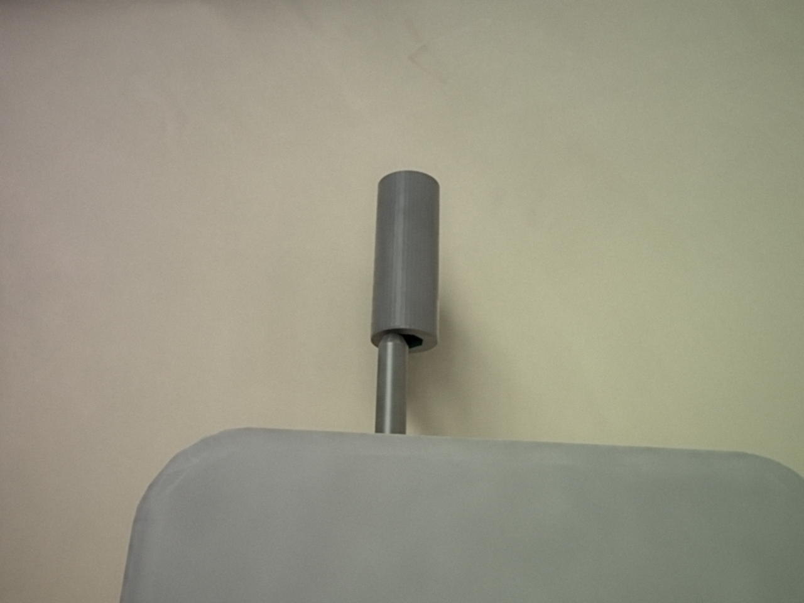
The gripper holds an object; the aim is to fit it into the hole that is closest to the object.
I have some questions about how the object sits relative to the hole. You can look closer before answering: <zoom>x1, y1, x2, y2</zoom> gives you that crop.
<zoom>320, 260, 500, 440</zoom>
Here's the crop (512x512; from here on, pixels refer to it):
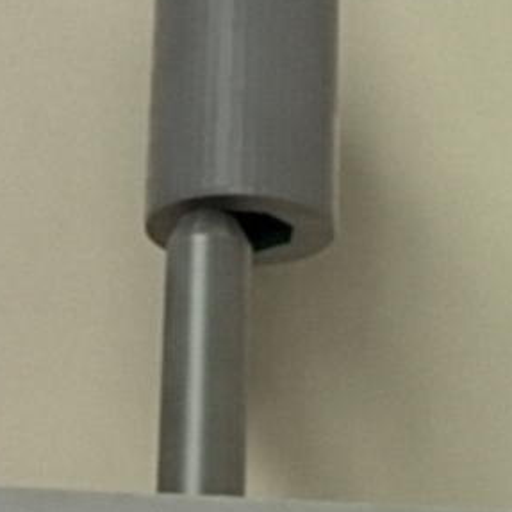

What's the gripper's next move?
Shift the object 0.0027 m right and 0.0038 m farther from the camera. Then push it straight in.
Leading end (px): [209, 217]
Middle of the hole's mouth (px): [240, 231]
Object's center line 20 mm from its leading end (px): [201, 448]
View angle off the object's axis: 67°
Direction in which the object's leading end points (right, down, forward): [0.03, -0.90, 0.43]

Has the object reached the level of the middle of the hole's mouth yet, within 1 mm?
Yes
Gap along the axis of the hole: 0.0003 m
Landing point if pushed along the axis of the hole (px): [209, 213]
